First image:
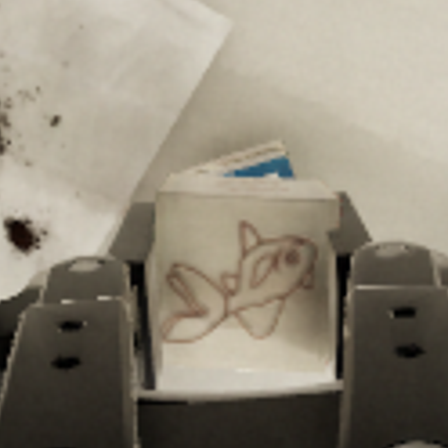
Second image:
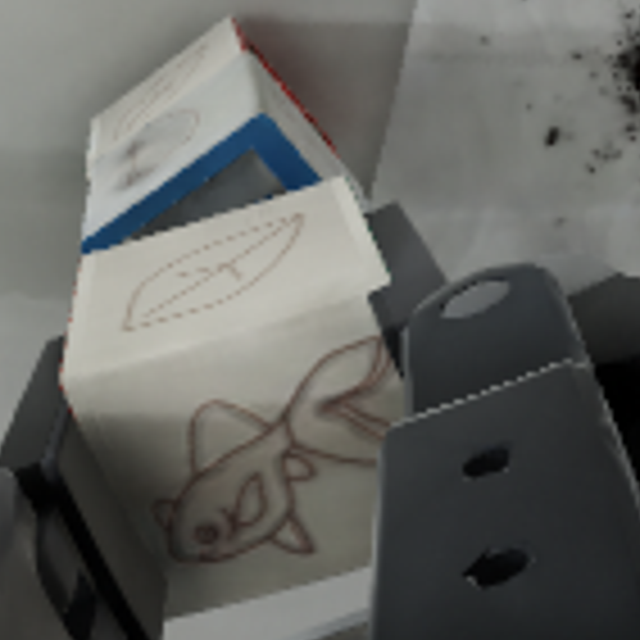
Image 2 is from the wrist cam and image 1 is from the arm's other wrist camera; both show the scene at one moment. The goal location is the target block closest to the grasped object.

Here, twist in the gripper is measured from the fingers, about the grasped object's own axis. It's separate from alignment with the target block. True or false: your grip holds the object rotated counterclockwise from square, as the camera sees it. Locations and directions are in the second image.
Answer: False
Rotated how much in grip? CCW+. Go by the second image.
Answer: -6°
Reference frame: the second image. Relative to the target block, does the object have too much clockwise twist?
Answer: Yes.
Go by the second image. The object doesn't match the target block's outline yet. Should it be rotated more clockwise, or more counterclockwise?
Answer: It should be rotated more counterclockwise.
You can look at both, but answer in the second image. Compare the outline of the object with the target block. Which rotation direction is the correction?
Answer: Counterclockwise
